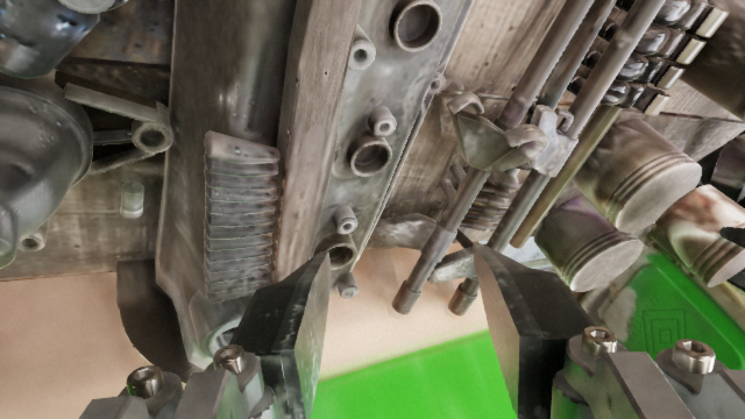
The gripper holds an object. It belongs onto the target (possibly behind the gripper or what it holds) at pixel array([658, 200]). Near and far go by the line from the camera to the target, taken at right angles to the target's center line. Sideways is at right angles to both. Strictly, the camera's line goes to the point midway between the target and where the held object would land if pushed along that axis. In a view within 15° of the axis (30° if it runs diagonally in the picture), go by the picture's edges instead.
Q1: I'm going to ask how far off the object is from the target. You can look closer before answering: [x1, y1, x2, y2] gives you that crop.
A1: [545, 120, 745, 320]
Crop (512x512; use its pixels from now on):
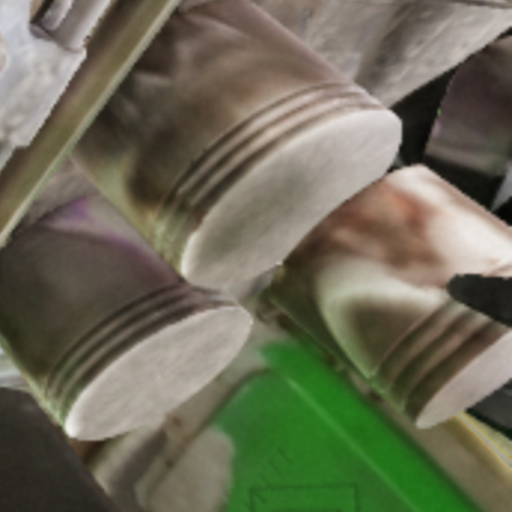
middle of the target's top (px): (290, 205)
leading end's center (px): (346, 236)
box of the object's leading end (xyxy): [267, 164, 428, 302]
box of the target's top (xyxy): [181, 110, 402, 288]
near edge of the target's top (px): (251, 171)
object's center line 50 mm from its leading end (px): (498, 356)
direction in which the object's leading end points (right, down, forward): [-0.42, -0.66, 0.62]
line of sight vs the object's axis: 73.9°
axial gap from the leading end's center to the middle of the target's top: 20 mm
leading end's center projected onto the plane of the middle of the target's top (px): (296, 191)
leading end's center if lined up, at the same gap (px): (339, 250)
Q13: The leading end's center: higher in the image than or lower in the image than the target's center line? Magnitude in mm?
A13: higher, 4 mm
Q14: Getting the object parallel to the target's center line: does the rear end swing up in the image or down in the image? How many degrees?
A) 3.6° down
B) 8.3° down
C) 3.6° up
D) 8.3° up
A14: A
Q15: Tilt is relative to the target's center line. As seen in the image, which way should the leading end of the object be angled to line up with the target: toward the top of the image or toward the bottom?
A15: top
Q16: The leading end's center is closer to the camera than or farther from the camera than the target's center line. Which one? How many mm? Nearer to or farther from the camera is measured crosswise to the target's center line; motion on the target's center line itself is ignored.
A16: Can't tell exactly from this view: somewhere between 13 mm closer and 2 mm closer. A closer look or another angle would help.
